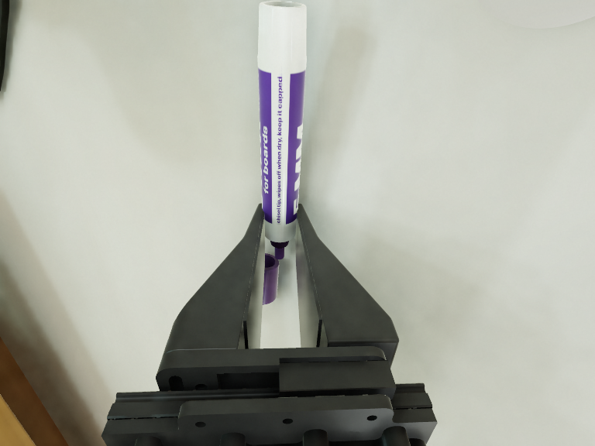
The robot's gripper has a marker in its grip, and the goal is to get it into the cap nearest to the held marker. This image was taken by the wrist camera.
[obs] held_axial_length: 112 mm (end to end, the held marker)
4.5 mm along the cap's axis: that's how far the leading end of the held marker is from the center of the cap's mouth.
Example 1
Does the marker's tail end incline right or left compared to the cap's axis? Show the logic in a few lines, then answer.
Leading end at (279, 258)
50 mm back along its center line: (280, 177)
If it were straight, that would be at (293, 169)
The difference has a component of 11.9 px left
At about 2.28 px/mm, that's 11.9 / 2.28 = 5.2 mm
Its tail end leans asin(5.2 / 50) = 6° that way, so its leading end points right
Answer: Left

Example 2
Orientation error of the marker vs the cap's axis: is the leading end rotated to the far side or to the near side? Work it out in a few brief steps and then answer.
If it were straight, the marker would be seen about 54° from end-on
It's seen about 44° from end-on
Its tail end leans 54 - 44 = 10° to the near side, so its leading end points to the far side
Answer: Far side

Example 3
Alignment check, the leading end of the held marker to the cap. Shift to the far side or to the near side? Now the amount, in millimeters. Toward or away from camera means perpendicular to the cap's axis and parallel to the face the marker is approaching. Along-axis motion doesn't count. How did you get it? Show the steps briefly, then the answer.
Leading end at (279, 258), cap at (265, 261)
Gap along the axis ≈ 4.5 mm
Pushed straight in, it lands at (278, 265)
Its miss has a component of 2.7 px to the near side
Scale that way ≈ 1.13 px/mm
Offset = 2.7 / 1.13 = 2.4 mm
Answer: Far side, 2.4 mm

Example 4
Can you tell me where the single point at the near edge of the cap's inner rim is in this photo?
(263, 267)

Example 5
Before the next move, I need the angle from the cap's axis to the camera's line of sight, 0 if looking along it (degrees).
54°

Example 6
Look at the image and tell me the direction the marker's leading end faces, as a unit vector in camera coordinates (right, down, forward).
[-0.04, 0.77, 0.64]

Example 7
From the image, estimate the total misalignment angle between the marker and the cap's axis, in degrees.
12°
